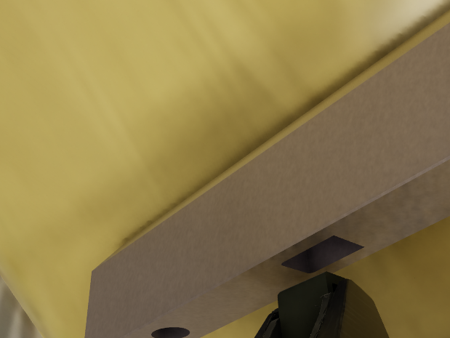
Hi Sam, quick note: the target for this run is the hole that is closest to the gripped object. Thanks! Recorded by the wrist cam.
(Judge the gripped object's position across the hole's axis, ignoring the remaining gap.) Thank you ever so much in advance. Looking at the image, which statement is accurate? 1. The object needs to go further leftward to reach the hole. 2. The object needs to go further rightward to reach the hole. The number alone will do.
2

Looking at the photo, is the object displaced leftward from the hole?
Yes

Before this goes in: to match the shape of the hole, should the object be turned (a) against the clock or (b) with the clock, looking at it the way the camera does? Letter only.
a

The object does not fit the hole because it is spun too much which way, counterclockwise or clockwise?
clockwise

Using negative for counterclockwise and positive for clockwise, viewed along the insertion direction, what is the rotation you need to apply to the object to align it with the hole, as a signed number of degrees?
-5.4°

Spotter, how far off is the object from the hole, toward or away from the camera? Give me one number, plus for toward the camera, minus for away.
-9.8 mm

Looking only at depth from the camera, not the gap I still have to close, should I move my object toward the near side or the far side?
Toward the near side.
